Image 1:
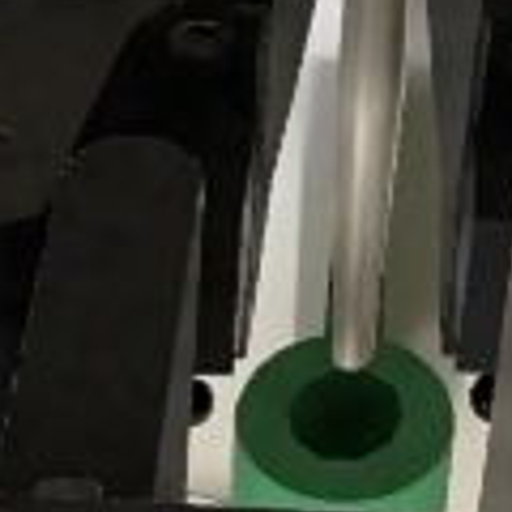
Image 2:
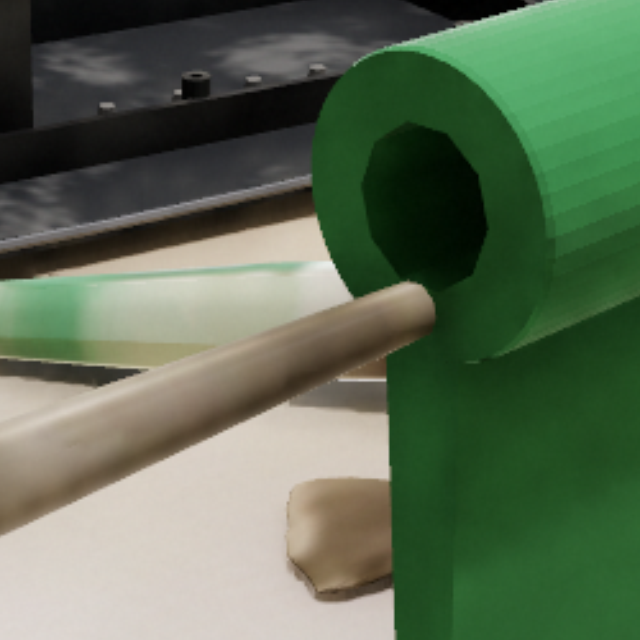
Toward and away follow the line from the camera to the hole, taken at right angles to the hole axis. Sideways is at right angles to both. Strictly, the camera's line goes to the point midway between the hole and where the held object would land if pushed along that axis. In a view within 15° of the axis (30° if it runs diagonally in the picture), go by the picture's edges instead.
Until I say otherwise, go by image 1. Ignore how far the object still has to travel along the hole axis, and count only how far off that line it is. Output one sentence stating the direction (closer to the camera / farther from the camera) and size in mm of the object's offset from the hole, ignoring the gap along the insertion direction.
The object is 7.3 mm farther from the camera.
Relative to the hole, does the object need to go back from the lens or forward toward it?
Forward toward the lens, 7.3 mm.
